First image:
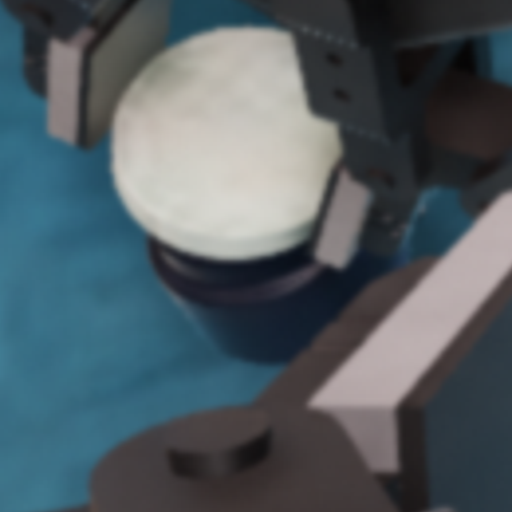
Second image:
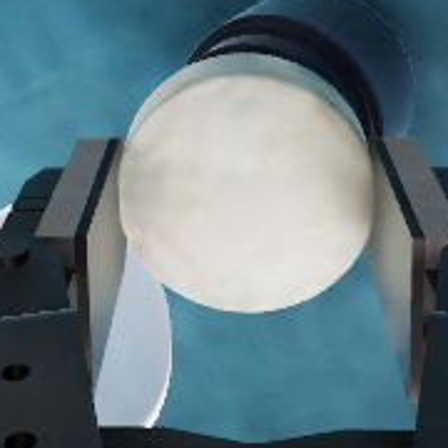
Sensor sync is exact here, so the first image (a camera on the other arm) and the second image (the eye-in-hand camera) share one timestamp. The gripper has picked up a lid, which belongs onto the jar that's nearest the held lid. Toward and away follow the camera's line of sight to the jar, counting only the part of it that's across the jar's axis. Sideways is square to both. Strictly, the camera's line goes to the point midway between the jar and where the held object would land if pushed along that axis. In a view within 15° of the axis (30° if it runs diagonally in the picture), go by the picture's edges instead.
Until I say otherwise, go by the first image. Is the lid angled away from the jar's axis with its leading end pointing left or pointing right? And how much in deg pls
13° left
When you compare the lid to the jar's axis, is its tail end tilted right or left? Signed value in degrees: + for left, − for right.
-13
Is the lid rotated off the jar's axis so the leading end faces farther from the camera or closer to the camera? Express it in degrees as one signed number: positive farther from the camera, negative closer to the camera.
21
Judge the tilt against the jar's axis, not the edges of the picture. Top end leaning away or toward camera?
toward
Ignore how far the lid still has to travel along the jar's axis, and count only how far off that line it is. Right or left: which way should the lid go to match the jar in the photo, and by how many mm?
Left, 1.9 mm
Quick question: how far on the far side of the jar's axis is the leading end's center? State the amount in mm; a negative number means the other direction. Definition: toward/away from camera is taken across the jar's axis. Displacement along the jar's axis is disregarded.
-2.5
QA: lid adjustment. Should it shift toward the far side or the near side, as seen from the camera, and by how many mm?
Far side, 2.5 mm
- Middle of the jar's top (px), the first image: (244,178)
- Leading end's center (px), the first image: (242,152)
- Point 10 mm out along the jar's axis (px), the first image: (225,147)
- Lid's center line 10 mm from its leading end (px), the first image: (245,129)
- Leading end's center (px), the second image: (245,168)
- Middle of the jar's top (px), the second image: (251,143)
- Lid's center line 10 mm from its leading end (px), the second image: (246,197)
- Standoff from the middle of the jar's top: 9.8 mm
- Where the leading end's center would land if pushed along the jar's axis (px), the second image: (268,145)
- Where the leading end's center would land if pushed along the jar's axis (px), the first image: (260,182)
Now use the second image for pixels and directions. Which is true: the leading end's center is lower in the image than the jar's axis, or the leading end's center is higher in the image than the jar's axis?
Lower
